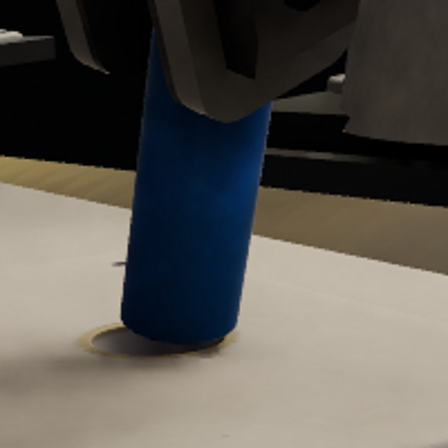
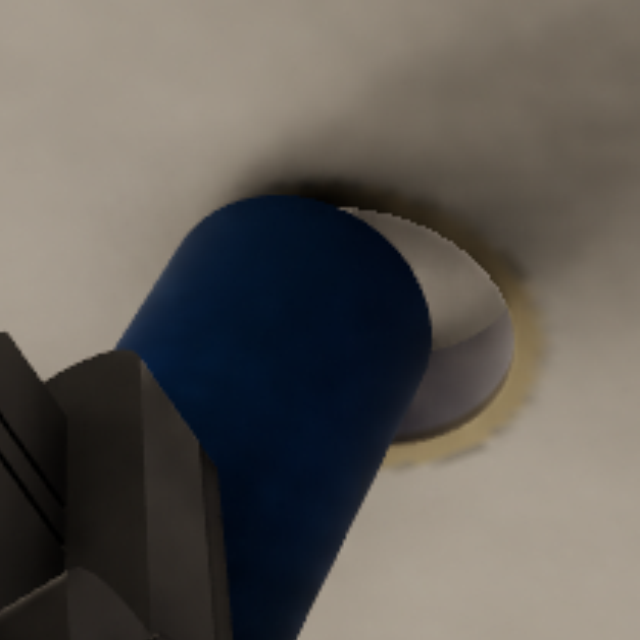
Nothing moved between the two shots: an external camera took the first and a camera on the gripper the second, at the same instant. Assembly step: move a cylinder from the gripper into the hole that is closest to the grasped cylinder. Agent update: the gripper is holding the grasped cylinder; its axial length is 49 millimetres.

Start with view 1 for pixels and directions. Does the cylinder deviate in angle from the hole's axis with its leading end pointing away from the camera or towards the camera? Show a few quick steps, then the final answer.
If it were straight, the cylinder would be seen about 76° from end-on
It's seen about 67° from end-on
Its rear end leans 76 - 67 = 9° towards the camera, so its leading end points away from the camera
=> away
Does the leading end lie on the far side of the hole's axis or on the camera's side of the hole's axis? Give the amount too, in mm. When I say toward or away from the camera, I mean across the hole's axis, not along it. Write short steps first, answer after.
View 1: leading end at (177, 323), hole at (157, 337)
View 2: leading end at (299, 313), hole at (355, 331)
Let g be the gap along the axis, d the offset away from view 1's camera, and s the offset to the right in view 1
s ≈ 2.8 mm
In view 1 it looks 1.8 mm out along the axis: 0.97 g + 0.25 d = 1.8
In view 2 it looks -0.3 mm out along the axis: 0.67 g + 0.73 d + 0.11 s = -0.3
Solving: g = 2.7 mm, d = -3.3 mm
=> camera's side, 3.3 mm
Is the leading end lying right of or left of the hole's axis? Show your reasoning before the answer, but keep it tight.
Leading end at (177, 323), hole at (157, 337)
Gap along the axis ≈ 2.8 mm
Pushed straight in, it lands at (178, 343)
Its miss has a component of 20.8 px right
Scale that way ≈ 7.54 px/mm
Offset = 20.8 / 7.54 = 2.8 mm
=> right
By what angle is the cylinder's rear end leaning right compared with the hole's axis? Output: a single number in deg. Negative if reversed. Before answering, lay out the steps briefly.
Leading end at (177, 323)
20 mm back along its center line: (197, 175)
If it were straight, that would be at (176, 169)
The difference has a component of 20.5 px right
At about 8.03 px/mm, that's 20.5 / 8.03 = 2.6 mm
Its rear end leans asin(2.6 / 20) = 7° that way, so its leading end points left
=> 7
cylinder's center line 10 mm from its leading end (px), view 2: (248, 406)
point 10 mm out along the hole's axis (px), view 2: (330, 450)
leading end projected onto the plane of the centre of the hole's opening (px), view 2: (307, 281)
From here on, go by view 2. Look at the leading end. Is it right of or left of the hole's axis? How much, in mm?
left, 3.3 mm
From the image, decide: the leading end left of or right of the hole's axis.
left
